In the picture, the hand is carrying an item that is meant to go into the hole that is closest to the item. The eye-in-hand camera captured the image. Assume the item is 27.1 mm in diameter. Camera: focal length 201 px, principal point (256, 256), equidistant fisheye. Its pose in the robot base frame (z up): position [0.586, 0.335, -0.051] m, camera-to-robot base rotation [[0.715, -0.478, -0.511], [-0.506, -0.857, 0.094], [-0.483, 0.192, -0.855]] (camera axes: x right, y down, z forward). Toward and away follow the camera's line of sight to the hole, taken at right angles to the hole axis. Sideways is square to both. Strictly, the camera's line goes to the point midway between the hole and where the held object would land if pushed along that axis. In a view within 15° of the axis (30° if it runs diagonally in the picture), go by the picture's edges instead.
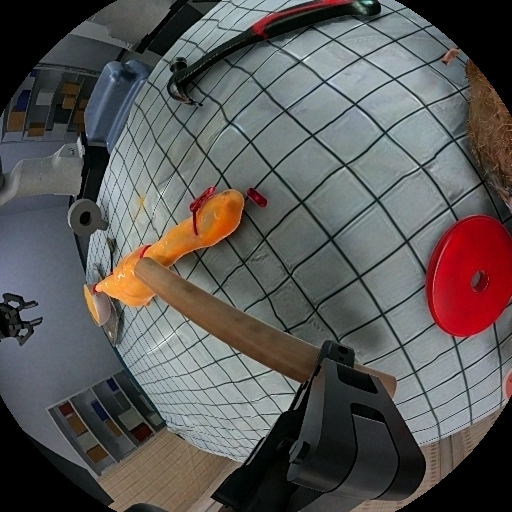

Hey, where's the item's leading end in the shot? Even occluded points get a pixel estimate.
(144, 268)
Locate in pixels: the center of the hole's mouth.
(86, 218)
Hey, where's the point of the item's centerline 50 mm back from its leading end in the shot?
(173, 289)
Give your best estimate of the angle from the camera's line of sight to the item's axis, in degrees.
40°
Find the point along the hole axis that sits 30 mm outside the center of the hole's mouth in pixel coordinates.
(89, 221)
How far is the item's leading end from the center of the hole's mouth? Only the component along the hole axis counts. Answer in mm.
Unclear from this far: probably 245 to 291 mm. A closer look would help.
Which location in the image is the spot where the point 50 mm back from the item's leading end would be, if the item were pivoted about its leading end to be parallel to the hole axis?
(173, 289)
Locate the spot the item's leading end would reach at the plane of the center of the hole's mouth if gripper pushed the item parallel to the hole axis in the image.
(85, 218)
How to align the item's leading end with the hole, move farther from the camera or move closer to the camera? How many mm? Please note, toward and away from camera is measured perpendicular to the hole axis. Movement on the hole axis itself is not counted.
Unclear from this view: probably between 5.0 mm closer and 5.0 mm farther. I'd look again from closer, or from another side.
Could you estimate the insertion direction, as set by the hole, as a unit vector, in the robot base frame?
[-0.65, 0.76, 0.00]
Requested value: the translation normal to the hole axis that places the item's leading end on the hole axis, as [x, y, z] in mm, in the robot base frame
[-0.7, -0.6, -1.4]
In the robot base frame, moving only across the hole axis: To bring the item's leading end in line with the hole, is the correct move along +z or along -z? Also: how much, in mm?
Hard to tell from this view: somewhere between 6.0 mm -z and 4.0 mm +z. A closer look or another angle would help.
